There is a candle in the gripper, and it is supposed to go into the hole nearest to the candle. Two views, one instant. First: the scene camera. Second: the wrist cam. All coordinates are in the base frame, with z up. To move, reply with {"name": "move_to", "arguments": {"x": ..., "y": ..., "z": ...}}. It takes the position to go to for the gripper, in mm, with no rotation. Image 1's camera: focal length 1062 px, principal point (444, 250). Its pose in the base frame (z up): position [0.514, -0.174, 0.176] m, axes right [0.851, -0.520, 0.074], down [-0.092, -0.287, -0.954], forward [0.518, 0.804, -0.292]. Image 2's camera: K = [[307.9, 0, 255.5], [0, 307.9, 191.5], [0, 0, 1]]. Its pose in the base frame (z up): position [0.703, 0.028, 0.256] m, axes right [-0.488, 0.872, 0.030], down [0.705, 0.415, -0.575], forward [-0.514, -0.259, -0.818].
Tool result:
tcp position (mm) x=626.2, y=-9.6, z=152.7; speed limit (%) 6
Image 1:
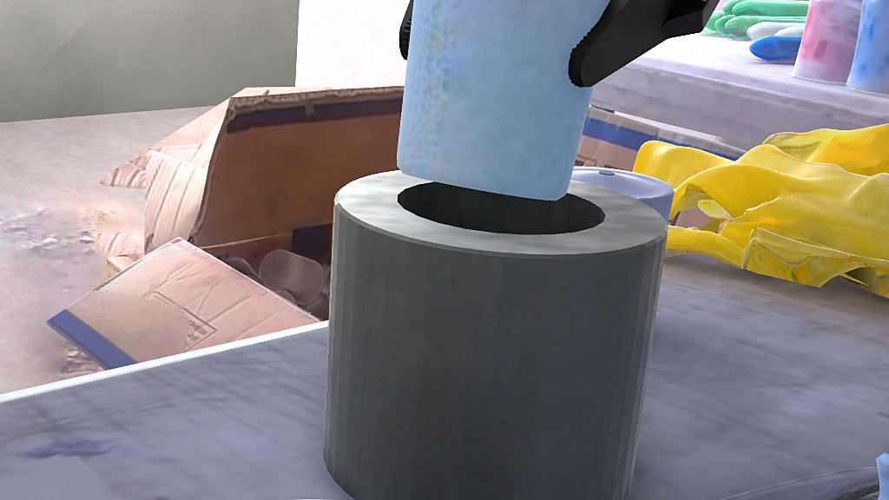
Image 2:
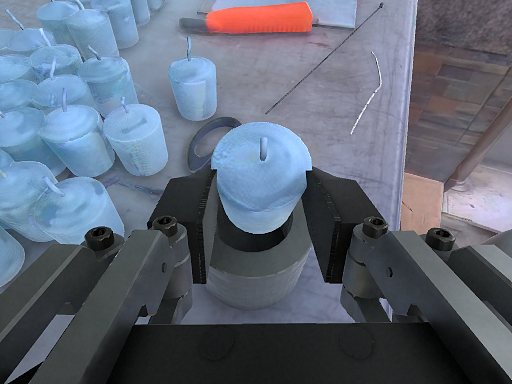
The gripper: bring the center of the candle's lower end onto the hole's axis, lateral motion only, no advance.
{"name": "move_to", "arguments": {"x": 631.5, "y": -9.9, "z": 152.7}}
